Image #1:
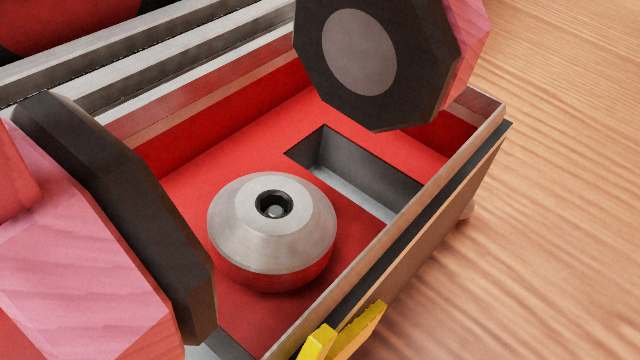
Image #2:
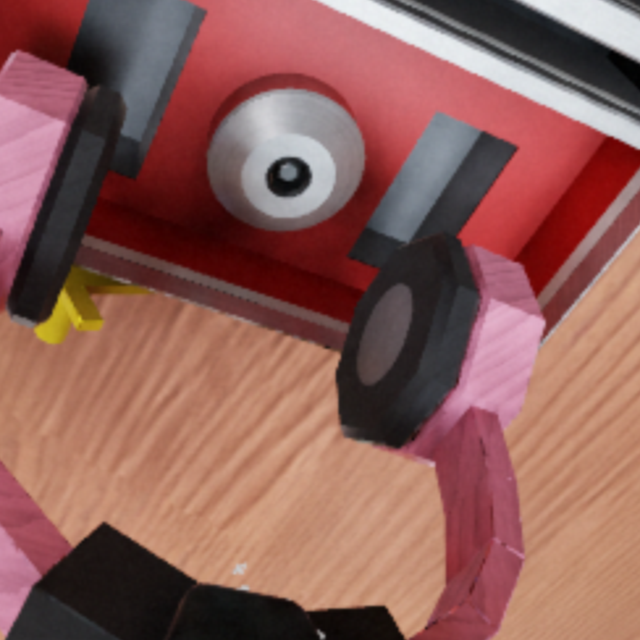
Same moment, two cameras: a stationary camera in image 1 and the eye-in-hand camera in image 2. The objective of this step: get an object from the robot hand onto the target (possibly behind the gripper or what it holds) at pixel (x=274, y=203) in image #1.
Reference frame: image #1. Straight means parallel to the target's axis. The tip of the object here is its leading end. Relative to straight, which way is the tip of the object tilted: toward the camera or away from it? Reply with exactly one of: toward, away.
away
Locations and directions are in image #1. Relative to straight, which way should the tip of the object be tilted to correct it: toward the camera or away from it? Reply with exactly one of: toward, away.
toward
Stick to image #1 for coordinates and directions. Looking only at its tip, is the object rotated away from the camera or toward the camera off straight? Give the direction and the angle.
Away from the camera, 4°
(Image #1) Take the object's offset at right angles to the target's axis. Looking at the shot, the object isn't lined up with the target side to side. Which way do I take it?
Right
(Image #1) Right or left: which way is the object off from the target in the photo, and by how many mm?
Left, 3.3 mm
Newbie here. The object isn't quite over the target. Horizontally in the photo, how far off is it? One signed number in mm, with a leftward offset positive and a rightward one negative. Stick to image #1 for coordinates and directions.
+3.3 mm
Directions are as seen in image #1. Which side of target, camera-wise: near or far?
Near.
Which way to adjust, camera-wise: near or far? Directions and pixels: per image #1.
Far.
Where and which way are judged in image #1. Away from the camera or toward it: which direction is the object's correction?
Away from the camera.
